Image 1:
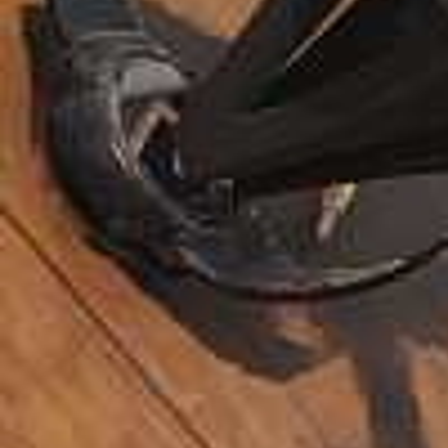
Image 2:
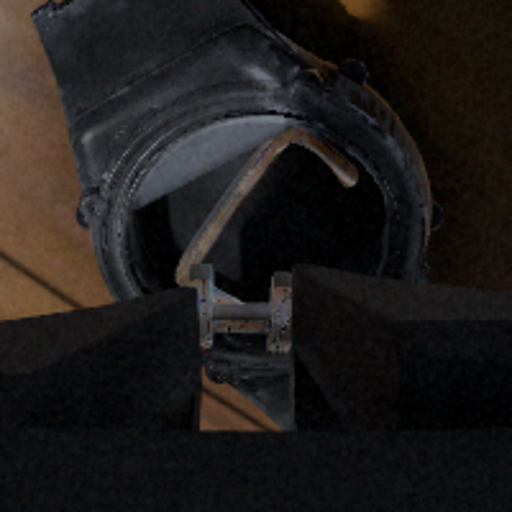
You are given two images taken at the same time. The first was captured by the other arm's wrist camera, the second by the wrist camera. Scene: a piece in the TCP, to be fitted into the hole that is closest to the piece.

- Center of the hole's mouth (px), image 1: [182, 141]
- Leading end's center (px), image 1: [195, 157]
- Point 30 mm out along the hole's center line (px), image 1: [310, 82]
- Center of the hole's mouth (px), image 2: [258, 245]
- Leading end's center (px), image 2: [241, 302]
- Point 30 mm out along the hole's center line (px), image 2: [258, 385]
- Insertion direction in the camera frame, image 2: [-0.03, -0.50, 0.87]
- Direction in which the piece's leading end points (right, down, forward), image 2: [-0.03, -0.60, 0.80]
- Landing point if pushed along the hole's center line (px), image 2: [242, 287]
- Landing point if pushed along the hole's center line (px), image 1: [179, 164]

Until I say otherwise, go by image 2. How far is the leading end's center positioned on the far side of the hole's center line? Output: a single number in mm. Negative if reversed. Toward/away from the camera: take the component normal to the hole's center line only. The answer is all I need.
7

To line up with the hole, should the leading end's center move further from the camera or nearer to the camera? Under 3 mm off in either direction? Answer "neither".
Nearer

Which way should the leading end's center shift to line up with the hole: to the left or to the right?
Right

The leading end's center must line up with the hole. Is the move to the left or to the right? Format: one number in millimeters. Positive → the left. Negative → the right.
-2

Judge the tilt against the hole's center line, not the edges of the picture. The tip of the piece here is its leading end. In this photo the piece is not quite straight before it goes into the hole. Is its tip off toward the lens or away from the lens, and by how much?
Toward the lens, 7°

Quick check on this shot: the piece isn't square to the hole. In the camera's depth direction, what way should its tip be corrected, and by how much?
Away from the camera, 7°

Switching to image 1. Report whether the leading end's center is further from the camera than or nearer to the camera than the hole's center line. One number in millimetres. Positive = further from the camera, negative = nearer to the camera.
-6

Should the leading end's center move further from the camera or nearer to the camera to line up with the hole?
Further

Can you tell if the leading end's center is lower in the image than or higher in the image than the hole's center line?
Lower

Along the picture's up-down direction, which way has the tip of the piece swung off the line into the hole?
Upward

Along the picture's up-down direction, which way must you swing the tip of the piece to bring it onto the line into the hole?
Downward
